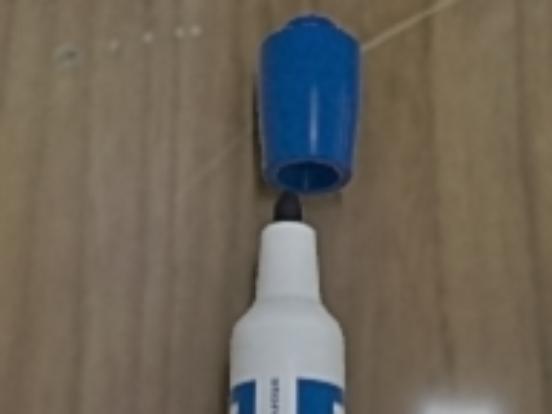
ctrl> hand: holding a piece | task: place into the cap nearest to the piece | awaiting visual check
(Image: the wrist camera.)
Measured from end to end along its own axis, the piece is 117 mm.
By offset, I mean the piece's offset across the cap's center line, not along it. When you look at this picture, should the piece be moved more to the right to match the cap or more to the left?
right
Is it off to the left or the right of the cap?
left
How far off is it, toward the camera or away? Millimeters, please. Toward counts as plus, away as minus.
+3 mm
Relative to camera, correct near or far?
Far
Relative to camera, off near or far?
Near
